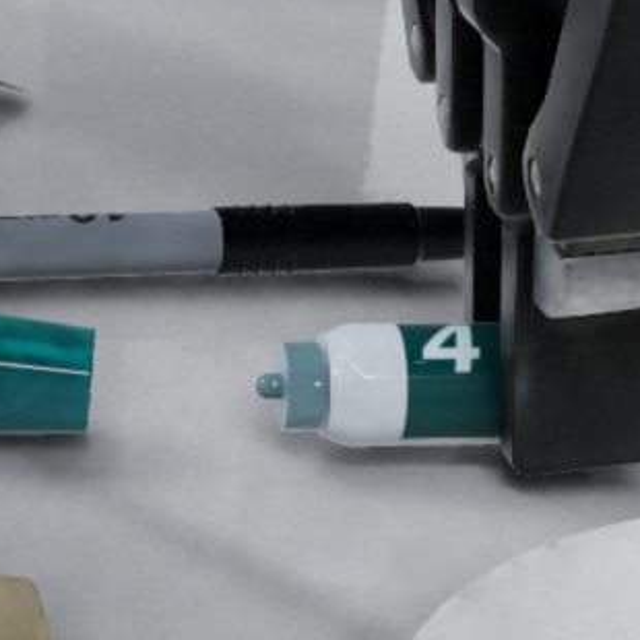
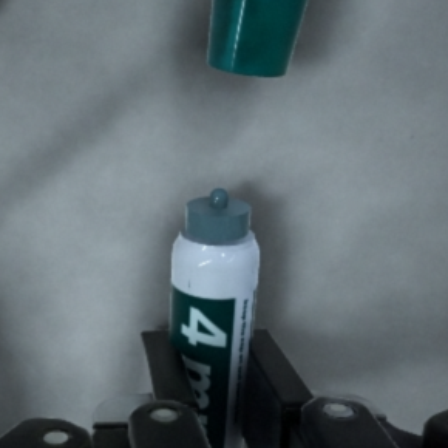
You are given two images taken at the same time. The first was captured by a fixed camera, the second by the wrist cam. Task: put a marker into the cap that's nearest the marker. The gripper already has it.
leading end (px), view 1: (255, 386)
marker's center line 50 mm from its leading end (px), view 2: (205, 405)

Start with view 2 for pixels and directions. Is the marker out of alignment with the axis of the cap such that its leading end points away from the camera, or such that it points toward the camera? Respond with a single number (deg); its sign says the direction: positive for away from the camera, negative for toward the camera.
1
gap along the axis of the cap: 2.30 cm
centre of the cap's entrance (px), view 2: (246, 68)

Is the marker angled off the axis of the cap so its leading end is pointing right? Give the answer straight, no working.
no

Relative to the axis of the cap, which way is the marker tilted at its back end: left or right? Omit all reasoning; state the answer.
right
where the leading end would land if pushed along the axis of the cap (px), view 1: (91, 375)
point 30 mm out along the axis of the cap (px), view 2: (217, 219)
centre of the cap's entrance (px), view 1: (91, 380)

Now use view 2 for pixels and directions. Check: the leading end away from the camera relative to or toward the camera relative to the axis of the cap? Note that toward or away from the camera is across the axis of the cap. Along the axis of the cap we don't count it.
toward

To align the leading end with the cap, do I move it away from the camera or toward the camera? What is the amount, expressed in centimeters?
away, 0.17 cm
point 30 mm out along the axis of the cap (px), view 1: (303, 395)
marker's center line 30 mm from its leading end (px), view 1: (461, 384)
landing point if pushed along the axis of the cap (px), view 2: (241, 69)
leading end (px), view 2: (219, 188)

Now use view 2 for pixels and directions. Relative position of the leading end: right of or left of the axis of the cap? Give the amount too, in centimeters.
left, 0.08 cm

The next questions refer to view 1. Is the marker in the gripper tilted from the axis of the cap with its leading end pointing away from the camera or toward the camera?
toward

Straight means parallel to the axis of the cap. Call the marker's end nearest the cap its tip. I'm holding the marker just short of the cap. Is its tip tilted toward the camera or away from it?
Toward the camera.
